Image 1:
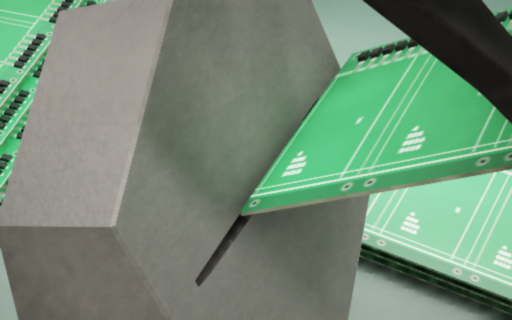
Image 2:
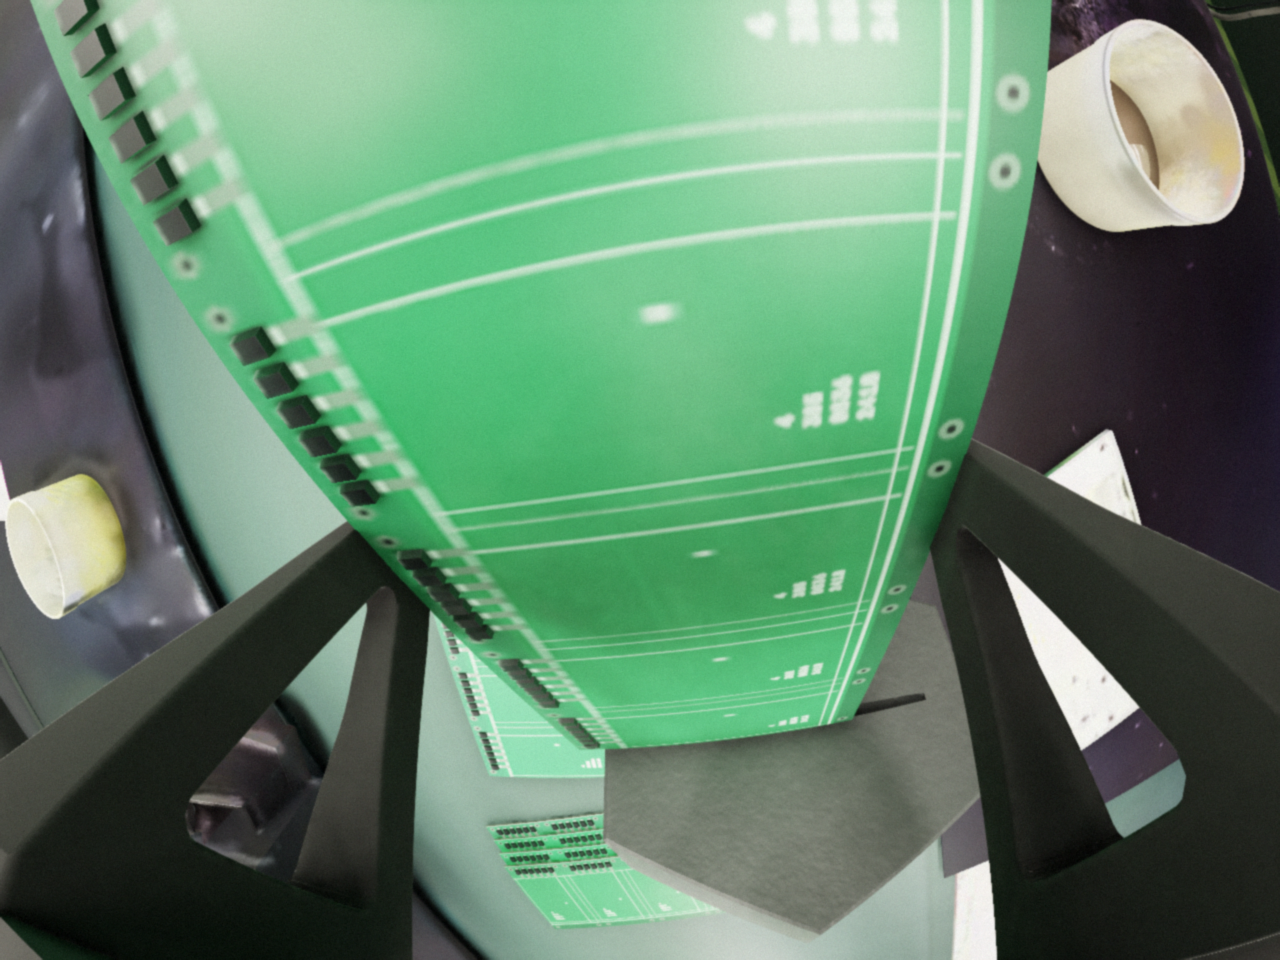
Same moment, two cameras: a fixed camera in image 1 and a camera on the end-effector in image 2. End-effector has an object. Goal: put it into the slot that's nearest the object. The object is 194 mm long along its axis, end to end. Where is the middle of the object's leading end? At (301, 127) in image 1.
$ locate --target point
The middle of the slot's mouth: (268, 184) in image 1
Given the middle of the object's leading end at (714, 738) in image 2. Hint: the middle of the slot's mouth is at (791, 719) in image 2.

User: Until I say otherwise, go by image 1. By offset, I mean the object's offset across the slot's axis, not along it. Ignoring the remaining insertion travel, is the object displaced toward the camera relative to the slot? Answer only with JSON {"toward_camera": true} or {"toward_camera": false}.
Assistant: {"toward_camera": false}
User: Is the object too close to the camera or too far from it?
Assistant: Too far
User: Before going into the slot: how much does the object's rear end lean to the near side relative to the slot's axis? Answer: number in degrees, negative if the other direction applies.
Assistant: 4.7
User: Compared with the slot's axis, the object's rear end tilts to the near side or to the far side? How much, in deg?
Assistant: 4.7 degrees to the near side
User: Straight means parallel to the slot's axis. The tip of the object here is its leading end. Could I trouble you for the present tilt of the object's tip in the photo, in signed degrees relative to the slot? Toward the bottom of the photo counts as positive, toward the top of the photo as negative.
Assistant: +7.5°
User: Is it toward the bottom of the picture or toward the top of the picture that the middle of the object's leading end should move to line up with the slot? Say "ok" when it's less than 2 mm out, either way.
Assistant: Down
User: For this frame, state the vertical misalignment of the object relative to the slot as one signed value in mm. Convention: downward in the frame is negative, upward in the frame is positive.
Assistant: +16.2 mm
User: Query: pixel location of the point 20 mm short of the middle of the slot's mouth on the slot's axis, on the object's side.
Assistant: (327, 182)
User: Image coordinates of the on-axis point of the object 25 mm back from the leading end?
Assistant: (369, 110)
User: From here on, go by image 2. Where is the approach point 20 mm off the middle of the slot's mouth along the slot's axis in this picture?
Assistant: (794, 688)
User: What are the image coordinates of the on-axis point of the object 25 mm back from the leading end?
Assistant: (708, 714)
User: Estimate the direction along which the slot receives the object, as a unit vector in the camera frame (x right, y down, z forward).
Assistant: [0.17, 0.74, 0.65]
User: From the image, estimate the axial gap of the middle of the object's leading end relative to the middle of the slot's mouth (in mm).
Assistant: 1.2
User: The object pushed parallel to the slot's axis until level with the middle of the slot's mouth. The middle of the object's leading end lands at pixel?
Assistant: (714, 739)
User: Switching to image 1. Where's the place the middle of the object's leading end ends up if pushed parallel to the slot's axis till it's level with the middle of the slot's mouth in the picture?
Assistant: (298, 127)
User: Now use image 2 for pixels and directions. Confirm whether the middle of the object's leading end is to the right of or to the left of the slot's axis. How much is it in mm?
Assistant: 22.5 mm left
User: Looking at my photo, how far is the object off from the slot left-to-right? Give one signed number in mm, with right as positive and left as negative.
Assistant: -22.5 mm
